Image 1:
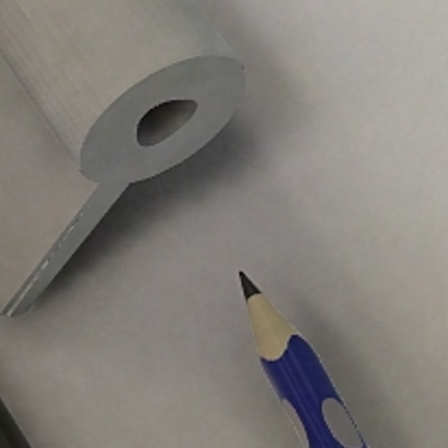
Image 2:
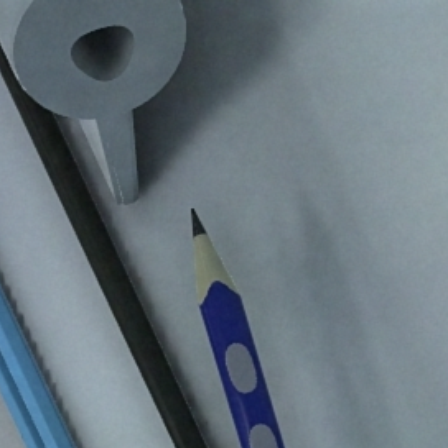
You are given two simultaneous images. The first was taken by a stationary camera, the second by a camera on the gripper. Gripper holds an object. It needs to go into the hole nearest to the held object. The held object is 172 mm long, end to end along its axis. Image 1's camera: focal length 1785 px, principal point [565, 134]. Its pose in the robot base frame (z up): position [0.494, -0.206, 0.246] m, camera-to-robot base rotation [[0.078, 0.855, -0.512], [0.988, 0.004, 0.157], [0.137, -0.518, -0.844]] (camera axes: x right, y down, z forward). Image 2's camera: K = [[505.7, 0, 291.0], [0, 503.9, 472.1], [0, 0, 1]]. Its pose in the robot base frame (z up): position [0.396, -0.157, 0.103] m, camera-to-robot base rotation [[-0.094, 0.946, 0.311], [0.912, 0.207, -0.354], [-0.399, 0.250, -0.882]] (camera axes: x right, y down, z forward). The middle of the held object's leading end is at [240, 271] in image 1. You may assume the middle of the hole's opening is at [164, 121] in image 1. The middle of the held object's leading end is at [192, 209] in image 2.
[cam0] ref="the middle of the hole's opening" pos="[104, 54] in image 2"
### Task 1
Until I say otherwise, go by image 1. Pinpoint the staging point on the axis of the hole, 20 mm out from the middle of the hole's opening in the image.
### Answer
[242, 229]

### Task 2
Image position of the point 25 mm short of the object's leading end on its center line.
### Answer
[320, 421]

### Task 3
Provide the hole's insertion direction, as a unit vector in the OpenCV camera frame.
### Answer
[-0.59, -0.73, 0.35]

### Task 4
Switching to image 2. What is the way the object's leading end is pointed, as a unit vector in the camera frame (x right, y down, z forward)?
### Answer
[-0.28, -0.96, -0.08]

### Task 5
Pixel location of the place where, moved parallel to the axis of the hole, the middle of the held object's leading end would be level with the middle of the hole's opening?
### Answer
[137, 84]

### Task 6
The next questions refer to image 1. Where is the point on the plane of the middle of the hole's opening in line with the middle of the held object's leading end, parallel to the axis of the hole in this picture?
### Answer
[159, 157]

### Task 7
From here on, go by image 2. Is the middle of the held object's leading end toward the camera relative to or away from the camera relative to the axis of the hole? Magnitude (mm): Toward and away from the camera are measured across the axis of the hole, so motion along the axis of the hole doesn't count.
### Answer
Away, 8.2 mm

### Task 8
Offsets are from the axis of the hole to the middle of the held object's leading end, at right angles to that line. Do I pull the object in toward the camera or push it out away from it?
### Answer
Pull it in toward the camera, 8.2 mm.

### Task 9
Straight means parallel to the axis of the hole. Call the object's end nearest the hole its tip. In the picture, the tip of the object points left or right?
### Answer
right

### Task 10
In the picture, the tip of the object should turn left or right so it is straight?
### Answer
left

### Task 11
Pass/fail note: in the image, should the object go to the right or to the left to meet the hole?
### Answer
To the left

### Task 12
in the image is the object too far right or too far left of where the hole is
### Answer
too far right

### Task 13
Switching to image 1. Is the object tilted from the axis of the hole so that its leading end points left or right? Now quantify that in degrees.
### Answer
Right, 6 deg

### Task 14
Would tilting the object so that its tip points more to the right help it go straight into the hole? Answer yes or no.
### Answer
no
